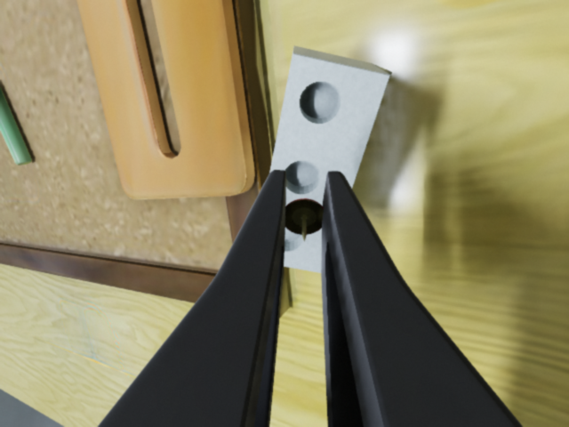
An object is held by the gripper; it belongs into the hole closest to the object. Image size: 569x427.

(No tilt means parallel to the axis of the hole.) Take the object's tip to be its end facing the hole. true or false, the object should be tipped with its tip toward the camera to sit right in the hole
false
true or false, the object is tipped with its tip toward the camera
true
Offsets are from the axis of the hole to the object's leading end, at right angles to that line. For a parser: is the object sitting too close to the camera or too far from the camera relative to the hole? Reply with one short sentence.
It is too close to the camera.
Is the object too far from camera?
No
